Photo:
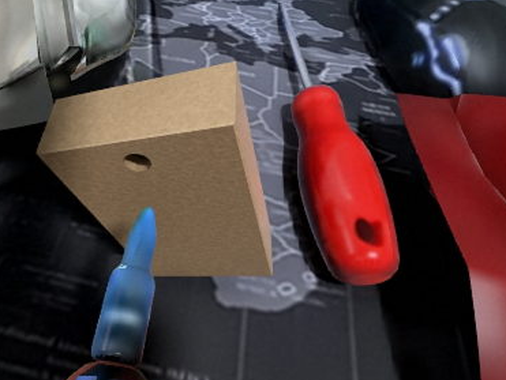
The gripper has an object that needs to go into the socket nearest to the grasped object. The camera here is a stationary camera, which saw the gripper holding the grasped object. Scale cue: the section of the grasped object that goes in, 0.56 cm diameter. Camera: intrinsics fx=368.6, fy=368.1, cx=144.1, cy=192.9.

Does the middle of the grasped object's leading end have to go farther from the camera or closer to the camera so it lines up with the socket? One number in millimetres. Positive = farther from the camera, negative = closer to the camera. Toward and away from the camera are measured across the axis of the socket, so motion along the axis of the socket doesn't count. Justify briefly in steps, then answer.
Leading end at (148, 208), socket at (137, 162)
Gap along the axis ≈ 12.1 mm
Pushed straight in, it lands at (155, 160)
Its miss has a component of 5.2 px closer to the camera
Scale that way ≈ 2.71 px/mm
Offset = 5.2 / 2.71 = 1.9 mm
=> 1.9
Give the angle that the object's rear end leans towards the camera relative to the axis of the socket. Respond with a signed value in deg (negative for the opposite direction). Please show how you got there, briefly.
If it were straight, the object would be seen about 60° from end-on
It's seen about 60° from end-on
Its rear end leans 60 - 60 = 0°
=> 0
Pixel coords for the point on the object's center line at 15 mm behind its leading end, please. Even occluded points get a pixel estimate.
(136, 279)
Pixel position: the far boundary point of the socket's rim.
(135, 171)
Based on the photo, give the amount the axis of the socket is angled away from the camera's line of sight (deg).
54
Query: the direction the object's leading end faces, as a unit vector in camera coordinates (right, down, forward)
[0.15, -0.84, 0.53]
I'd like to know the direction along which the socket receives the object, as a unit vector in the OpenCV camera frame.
[0.14, -0.84, 0.53]
